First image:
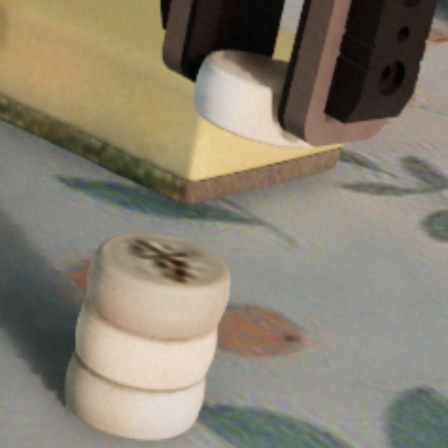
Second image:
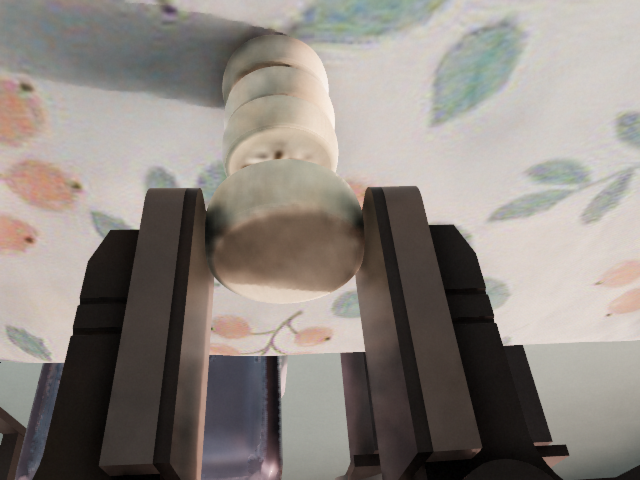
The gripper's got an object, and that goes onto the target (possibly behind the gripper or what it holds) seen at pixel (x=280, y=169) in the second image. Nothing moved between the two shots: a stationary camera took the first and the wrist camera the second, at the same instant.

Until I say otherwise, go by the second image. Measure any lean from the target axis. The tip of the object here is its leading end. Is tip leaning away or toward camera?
away
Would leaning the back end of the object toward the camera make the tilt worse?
Yes
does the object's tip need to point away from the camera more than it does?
no
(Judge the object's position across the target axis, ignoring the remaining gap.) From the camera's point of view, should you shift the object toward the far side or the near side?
The far side
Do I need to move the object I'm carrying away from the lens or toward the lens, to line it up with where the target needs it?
I need to move it away from the lens.
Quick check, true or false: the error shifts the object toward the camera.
True
